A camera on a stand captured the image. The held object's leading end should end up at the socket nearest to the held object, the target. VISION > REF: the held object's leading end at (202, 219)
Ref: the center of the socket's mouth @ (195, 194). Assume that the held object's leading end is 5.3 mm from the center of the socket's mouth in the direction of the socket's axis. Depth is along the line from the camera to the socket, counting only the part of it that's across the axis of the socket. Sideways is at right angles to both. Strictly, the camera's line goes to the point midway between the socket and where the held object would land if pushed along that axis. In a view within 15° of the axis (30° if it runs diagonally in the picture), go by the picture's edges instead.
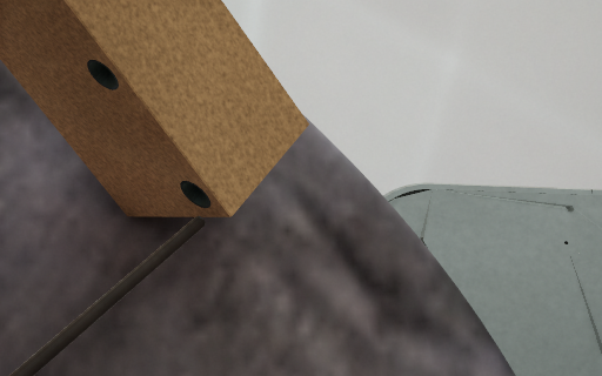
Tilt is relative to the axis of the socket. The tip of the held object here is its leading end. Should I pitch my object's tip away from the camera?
Yes.
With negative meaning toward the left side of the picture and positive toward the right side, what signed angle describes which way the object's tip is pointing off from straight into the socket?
+8°
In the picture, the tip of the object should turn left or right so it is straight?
left
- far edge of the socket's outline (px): (191, 199)
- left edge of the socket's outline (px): (183, 184)
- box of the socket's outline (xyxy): [182, 182, 208, 206]
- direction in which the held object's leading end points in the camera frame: [0.69, -0.61, 0.39]
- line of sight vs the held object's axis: 71 deg
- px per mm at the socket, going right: 3.3
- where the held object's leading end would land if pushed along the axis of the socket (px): (212, 207)
